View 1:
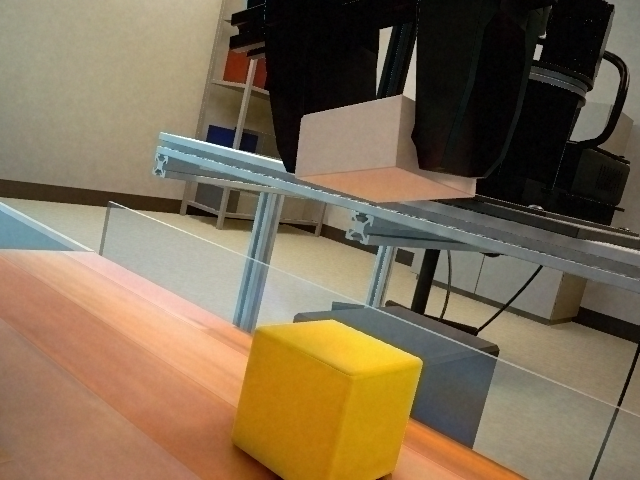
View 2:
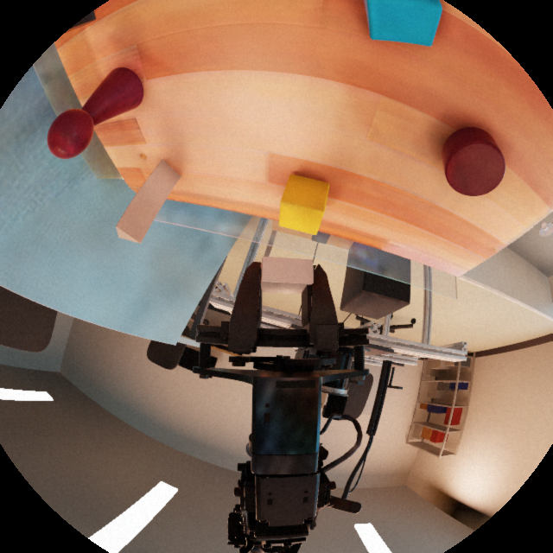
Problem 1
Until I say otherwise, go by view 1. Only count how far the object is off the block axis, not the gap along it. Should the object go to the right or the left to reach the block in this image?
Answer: The left

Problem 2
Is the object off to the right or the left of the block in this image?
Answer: The right

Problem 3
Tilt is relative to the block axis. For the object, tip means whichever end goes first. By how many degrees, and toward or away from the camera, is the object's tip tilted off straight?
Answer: 13.2 degrees, toward the camera.

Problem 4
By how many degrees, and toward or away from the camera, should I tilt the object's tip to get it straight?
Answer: 13.2 degrees, away from the camera.

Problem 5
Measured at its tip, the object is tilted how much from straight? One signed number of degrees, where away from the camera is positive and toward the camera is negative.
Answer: -13.2°

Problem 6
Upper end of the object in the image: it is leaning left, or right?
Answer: left

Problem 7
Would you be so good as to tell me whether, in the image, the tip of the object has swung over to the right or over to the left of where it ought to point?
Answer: It has swung 7.9° over to the right.

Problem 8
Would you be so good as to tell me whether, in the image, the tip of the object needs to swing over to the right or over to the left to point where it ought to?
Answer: It needs to swing 7.9° over to the left.
